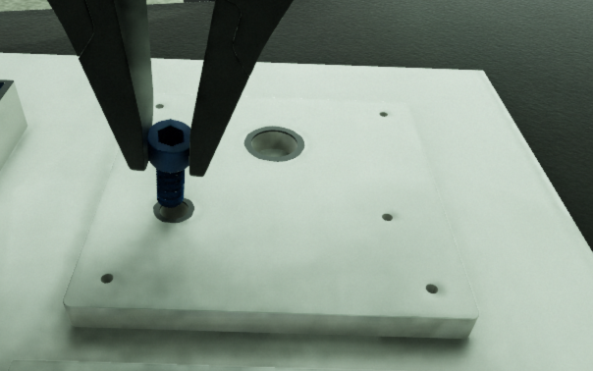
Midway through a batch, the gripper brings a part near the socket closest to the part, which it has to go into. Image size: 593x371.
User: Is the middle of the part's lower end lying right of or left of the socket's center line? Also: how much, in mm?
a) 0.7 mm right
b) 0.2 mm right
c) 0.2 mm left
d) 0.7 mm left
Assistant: d
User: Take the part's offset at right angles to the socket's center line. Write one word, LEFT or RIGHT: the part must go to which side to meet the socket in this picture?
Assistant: RIGHT
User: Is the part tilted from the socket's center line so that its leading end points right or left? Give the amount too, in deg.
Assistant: Left, 4.1°
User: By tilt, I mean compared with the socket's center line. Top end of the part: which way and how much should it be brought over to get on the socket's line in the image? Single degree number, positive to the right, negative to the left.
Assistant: -4.1°
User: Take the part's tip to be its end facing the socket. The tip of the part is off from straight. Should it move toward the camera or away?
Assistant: toward
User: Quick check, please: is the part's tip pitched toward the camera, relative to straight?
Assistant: No
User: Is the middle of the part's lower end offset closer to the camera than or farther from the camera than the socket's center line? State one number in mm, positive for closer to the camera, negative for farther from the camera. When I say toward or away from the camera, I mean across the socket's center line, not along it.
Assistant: 0.6
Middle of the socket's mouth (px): (174,209)
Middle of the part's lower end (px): (170,198)
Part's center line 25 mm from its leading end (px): (170,143)
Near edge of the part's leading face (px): (171,209)
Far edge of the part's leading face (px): (169,187)
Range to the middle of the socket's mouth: 17.3 cm
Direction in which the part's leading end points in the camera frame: [-0.15, 0.58, 0.80]
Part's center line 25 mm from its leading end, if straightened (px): (162,130)
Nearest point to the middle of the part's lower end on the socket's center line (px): (172,196)
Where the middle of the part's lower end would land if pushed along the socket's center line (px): (171,210)
